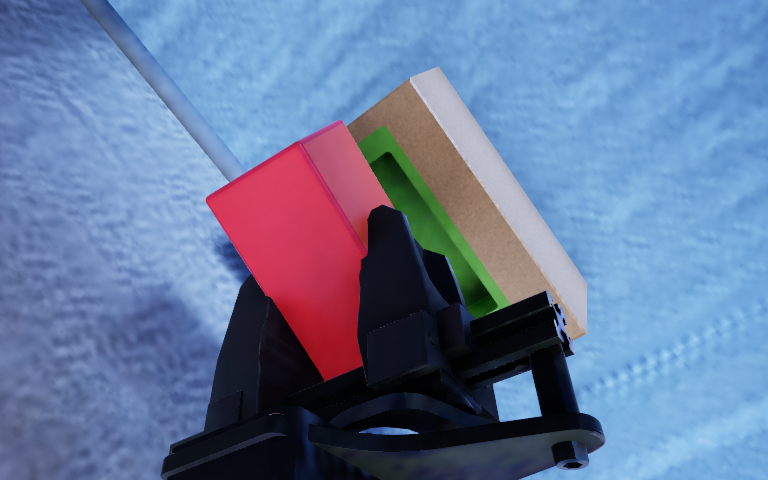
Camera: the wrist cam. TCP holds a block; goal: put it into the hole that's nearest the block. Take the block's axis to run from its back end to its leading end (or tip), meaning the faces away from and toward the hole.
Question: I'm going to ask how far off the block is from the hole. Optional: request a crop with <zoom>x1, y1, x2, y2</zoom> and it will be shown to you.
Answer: <zoom>110, 0, 560, 450</zoom>
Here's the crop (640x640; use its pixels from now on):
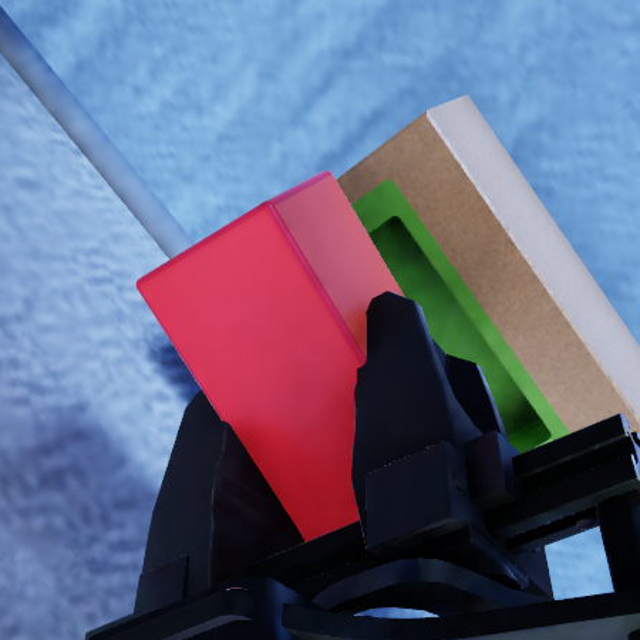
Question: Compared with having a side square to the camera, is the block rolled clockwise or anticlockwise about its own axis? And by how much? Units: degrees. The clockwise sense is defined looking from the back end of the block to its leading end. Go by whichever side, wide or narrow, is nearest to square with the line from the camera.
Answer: clockwise, 18 degrees
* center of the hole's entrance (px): [422, 360]
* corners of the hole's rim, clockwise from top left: [294, 286], [396, 213], [553, 436], [446, 495]
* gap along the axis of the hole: 29.7 mm
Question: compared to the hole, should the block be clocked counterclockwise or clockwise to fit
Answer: counterclockwise
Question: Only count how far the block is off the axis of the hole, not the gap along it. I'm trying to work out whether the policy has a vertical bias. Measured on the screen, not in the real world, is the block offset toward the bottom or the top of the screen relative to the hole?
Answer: Top
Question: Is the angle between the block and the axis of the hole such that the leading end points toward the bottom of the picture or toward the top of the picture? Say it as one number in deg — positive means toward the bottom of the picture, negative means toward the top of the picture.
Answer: -1
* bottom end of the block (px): [349, 339]
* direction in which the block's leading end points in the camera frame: [0.27, -0.34, 0.90]
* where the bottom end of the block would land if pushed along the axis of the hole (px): [391, 296]
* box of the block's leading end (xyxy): [209, 166, 490, 491]
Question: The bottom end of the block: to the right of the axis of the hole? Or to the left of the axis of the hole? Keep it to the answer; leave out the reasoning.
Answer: left
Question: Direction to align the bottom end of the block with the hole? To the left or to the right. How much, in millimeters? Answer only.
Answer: right, 7.3 mm
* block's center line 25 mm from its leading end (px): [304, 388]
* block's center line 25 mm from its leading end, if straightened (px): [302, 385]
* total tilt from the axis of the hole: 1 degree
